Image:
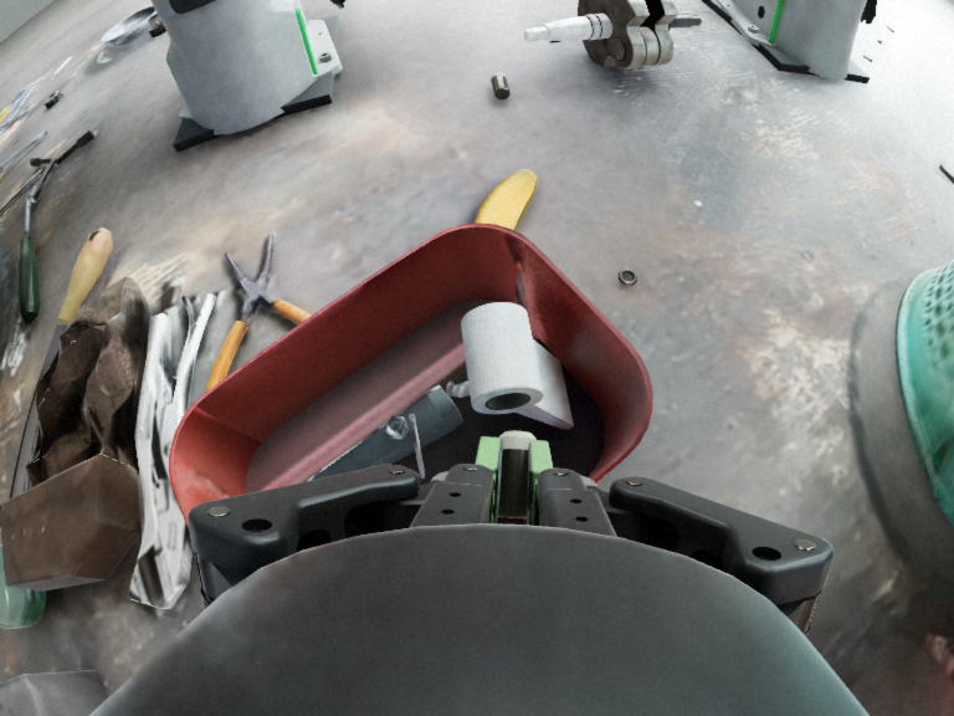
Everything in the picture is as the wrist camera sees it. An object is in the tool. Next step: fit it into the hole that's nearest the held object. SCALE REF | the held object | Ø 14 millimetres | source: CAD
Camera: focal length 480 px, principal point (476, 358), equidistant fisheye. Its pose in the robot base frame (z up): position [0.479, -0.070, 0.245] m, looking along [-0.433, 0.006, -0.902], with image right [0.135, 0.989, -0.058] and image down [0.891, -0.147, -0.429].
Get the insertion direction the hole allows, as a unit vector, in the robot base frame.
[-1.00, 0.01, 0.00]

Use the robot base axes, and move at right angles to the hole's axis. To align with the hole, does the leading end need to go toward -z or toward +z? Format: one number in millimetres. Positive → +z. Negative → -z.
-2

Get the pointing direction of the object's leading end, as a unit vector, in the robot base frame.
[-0.97, 0.21, 0.10]

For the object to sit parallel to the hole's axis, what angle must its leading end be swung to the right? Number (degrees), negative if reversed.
-12

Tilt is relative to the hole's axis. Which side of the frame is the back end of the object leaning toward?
Left

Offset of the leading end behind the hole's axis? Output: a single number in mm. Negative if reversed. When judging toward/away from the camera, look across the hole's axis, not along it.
-2

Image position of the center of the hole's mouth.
(507, 401)

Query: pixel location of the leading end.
(517, 433)

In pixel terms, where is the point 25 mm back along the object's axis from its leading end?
(513, 504)

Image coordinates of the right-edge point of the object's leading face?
(535, 434)

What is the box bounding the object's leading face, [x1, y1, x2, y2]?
[499, 430, 535, 436]

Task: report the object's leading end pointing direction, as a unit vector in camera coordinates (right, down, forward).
[0.07, -0.94, 0.33]

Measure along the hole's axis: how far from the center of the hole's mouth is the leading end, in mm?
13 mm

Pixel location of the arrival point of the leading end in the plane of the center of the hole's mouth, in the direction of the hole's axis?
(512, 399)

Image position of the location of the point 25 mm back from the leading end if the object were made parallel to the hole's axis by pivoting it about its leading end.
(529, 502)
